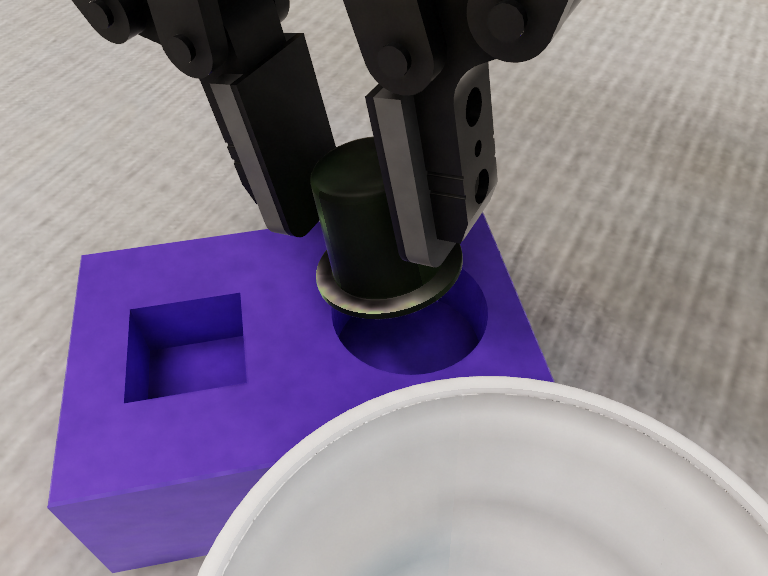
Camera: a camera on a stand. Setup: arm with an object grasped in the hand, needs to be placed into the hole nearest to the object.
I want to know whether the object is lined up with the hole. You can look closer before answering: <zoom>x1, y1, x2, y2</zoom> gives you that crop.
<zoom>190, 100, 580, 490</zoom>
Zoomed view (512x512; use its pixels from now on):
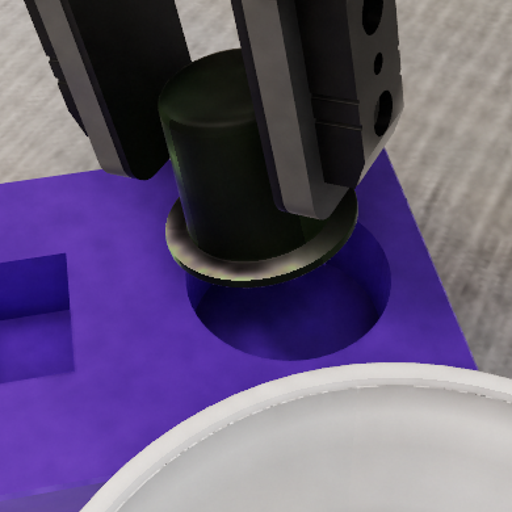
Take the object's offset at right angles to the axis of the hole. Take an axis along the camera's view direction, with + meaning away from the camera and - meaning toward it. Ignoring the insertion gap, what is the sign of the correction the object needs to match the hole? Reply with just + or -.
-
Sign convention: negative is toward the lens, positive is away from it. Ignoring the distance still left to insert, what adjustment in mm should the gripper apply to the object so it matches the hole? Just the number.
-5.6
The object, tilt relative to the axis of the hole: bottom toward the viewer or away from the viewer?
toward
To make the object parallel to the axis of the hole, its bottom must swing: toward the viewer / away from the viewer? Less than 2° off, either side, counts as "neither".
away
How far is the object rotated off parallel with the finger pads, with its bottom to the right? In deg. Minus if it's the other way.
0
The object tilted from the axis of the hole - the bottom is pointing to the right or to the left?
right
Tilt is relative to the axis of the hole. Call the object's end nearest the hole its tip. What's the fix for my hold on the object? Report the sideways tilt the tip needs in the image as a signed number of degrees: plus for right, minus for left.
-10°
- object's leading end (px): [261, 220]
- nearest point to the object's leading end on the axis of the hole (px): [289, 244]
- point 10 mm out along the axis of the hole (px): [289, 237]
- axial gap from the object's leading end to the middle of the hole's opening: 8.2 mm
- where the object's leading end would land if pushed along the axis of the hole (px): [261, 249]
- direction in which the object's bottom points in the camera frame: [0.18, 0.73, 0.66]
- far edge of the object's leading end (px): [265, 161]
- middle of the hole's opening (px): [288, 273]
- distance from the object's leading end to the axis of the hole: 7.4 mm
